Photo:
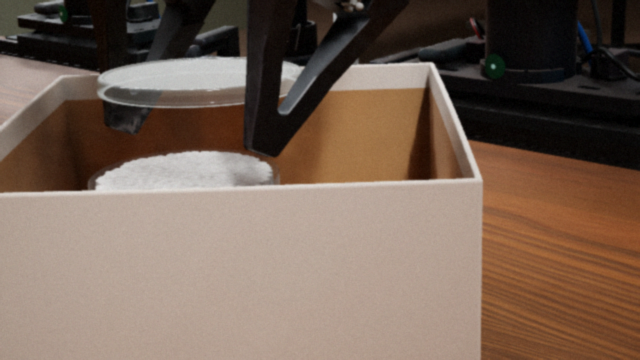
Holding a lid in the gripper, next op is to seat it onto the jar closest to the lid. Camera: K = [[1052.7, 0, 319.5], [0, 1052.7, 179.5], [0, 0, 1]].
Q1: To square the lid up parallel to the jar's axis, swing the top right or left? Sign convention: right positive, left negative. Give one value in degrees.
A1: -1
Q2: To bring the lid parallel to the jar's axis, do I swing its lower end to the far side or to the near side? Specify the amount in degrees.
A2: far side, 3°
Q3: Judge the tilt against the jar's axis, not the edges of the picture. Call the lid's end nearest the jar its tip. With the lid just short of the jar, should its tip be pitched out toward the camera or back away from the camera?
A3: Back away from the camera
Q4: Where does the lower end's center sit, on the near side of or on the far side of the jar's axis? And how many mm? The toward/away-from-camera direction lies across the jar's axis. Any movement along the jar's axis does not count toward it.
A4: far side, 5.5 mm
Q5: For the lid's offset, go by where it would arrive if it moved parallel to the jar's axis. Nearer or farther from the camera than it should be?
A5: farther
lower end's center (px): [201, 88]
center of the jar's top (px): [184, 175]
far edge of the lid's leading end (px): [199, 72]
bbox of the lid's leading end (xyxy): [97, 71, 304, 108]
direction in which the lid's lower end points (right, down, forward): [0.02, 0.97, 0.26]
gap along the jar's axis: 33.6 mm
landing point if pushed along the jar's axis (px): [208, 169]
